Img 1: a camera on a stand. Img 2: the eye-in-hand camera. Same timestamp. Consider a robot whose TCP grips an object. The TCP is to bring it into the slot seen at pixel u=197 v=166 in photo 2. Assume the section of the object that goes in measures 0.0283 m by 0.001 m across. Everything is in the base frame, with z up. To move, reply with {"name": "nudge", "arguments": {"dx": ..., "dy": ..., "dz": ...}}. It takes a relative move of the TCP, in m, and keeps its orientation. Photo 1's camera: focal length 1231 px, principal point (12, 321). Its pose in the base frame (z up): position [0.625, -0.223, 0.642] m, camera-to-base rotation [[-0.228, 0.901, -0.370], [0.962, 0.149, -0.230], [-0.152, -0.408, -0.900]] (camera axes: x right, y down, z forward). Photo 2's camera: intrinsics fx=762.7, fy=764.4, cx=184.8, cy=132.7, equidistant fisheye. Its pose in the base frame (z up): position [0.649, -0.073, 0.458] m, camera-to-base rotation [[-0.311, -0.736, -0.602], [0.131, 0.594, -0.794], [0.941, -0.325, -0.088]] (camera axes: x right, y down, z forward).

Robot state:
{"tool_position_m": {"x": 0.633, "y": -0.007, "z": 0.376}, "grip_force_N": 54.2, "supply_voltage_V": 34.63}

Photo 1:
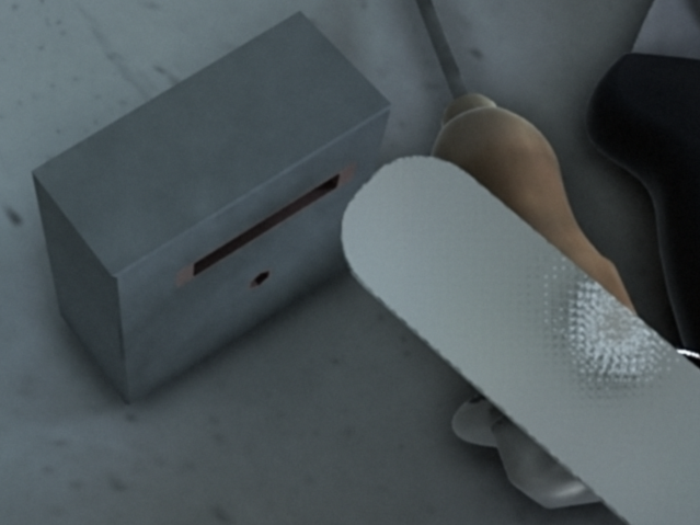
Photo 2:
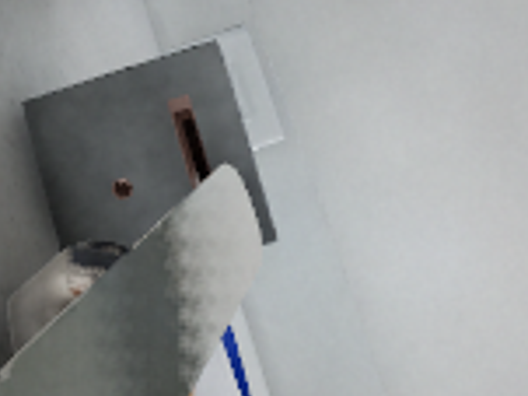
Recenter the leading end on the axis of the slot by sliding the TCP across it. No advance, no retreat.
{"name": "nudge", "arguments": {"dx": 0.010, "dy": -0.010, "dz": -0.011}}

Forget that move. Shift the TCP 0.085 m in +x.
{"name": "nudge", "arguments": {"dx": 0.085, "dy": 0.000, "dz": 0.000}}

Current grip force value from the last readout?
54.2 N
